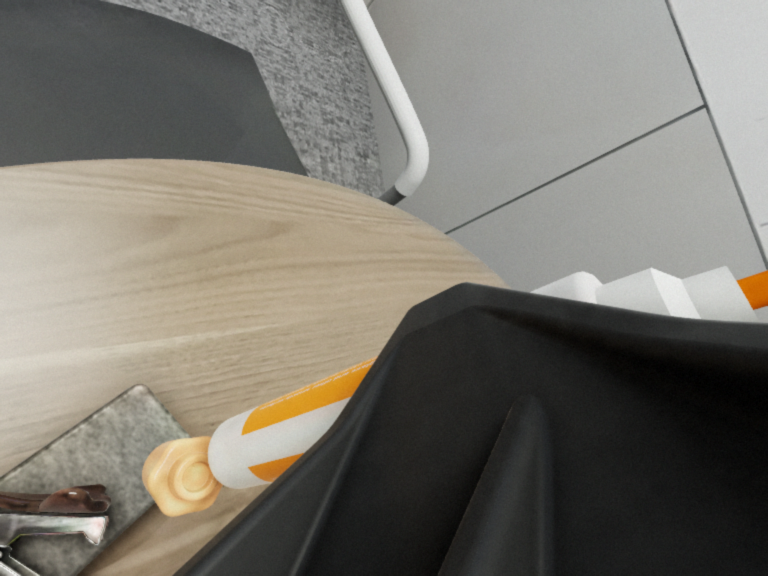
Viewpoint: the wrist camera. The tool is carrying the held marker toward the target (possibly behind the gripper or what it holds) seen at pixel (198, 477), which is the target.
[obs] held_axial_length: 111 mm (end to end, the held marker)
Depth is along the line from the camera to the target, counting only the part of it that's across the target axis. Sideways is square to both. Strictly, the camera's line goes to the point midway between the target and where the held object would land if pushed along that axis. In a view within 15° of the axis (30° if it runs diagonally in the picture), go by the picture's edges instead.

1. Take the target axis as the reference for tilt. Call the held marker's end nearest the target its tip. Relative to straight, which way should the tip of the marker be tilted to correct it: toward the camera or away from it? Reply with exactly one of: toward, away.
away
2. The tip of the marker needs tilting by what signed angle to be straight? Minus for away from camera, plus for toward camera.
-5.3°
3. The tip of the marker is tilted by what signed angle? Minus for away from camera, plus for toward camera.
+5.3°
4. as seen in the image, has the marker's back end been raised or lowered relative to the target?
it's been raised.
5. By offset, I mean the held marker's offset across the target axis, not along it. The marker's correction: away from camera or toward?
Toward the camera.
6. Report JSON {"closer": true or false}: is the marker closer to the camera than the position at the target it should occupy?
{"closer": false}
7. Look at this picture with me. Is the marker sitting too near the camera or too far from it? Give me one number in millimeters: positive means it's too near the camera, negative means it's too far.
-7.0 mm
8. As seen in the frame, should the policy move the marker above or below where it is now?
Below
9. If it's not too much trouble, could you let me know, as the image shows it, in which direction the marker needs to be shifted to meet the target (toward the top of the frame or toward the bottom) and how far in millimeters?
Toward the bottom of the frame, 7.8 mm
